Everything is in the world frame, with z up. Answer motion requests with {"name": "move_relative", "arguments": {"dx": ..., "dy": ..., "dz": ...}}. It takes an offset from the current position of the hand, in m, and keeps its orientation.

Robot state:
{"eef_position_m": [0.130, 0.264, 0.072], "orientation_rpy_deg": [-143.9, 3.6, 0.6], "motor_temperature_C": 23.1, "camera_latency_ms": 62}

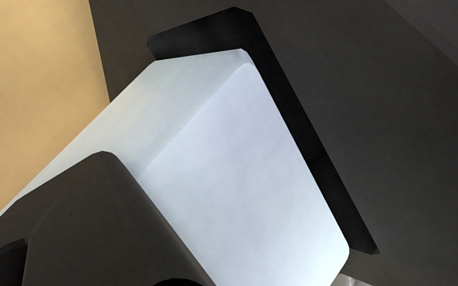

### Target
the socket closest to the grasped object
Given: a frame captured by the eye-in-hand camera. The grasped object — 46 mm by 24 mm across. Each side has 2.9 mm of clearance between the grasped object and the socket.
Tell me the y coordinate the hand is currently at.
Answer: 0.264 m

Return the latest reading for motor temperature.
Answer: 23.1 C
